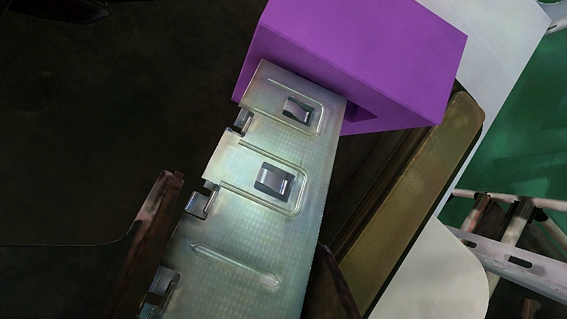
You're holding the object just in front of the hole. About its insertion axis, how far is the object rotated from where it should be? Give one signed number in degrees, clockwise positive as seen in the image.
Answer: -7°

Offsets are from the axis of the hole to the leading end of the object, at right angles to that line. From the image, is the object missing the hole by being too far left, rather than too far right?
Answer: Yes

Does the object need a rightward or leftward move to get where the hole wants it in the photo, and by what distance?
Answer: Rightward, 11.4 mm

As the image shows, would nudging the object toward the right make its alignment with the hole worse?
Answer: No

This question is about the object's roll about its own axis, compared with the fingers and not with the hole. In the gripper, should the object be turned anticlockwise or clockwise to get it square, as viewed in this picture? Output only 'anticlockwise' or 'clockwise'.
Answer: clockwise

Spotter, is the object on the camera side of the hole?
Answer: Yes

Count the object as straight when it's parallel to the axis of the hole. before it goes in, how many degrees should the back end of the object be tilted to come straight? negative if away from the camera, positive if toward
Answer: -18°

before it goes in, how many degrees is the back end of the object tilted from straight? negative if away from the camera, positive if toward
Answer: +18°

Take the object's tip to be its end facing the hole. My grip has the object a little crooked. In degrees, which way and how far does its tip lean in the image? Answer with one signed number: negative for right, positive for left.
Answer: 3°

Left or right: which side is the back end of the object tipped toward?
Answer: Right
